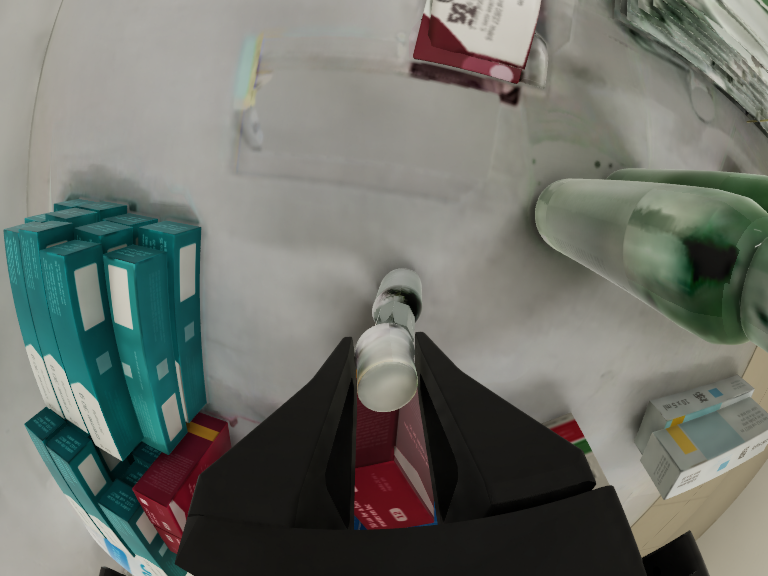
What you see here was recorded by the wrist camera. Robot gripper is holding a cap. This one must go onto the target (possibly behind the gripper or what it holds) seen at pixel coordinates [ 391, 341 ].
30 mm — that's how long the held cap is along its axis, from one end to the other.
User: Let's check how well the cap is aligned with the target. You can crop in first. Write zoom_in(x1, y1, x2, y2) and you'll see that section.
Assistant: zoom_in(300, 300, 460, 460)
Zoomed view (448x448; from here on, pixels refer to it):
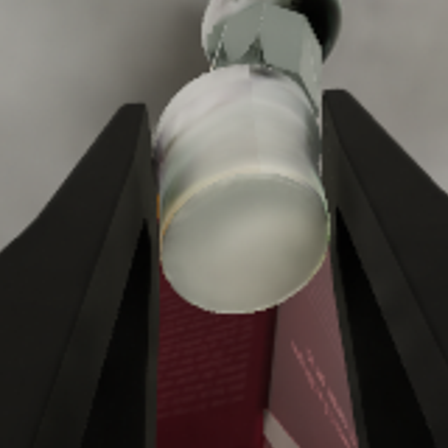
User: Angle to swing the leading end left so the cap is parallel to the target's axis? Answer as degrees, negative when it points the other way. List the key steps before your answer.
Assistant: Leading end at (234, 137)
20 mm back along its center line: (240, 205)
If it were straight, that would be at (217, 218)
The difference has a component of 21.0 px right
At about 8.8 px/mm, that's 21.0 / 8.8 = 2.4 mm
Its tail end leans asin(2.4 / 20) = 7° that way, so its leading end points left
Final answer: -7
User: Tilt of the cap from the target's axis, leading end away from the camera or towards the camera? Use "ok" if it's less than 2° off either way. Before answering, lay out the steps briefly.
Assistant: If it were straight, the cap would be seen about 29° from end-on
It's seen about 23° from end-on
Its tail end leans 29 - 23 = 6° towards the camera, so its leading end points away from the camera
Final answer: away
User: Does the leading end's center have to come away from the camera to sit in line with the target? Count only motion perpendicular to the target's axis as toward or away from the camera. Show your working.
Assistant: Leading end at (234, 137), target at (257, 114)
Gap along the axis ≈ 10.0 mm
Pushed straight on, it lands at (241, 104)
Its miss has a component of 7.7 px towards the camera
Scale that way ≈ 6.22 px/mm
Offset = 7.7 / 6.22 = 1.2 mm
Final answer: yes
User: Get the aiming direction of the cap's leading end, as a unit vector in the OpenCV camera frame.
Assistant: [-0.04, -0.22, 0.97]
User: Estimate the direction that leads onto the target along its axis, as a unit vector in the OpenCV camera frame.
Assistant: [0.10, -0.31, 0.95]
